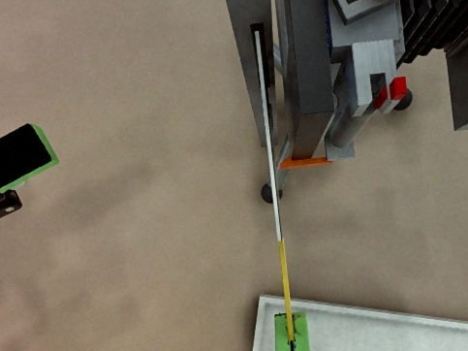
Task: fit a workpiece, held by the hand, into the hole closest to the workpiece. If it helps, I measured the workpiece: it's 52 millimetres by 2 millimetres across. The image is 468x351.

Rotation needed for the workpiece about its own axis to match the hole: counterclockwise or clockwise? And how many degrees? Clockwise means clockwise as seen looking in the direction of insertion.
clockwise, 1°

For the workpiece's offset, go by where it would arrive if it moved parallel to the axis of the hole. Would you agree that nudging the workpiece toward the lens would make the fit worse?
No

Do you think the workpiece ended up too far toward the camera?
No

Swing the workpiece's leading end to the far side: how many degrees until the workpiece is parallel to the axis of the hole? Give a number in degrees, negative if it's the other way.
0

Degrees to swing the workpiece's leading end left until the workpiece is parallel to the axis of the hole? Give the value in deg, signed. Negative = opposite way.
0
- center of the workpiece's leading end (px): (262, 64)
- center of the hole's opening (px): (261, 61)
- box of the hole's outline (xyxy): [249, 22, 270, 88]
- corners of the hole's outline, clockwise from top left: (249, 24), (264, 22), (270, 87), (259, 88)
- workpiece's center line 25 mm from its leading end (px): (267, 114)
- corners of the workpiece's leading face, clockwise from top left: (254, 31), (259, 30), (267, 88), (264, 89)
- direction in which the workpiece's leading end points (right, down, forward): [-0.11, -0.99, 0.02]
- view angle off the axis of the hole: 61°

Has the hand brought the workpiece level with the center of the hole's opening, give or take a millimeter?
yes
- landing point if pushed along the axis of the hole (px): (262, 63)
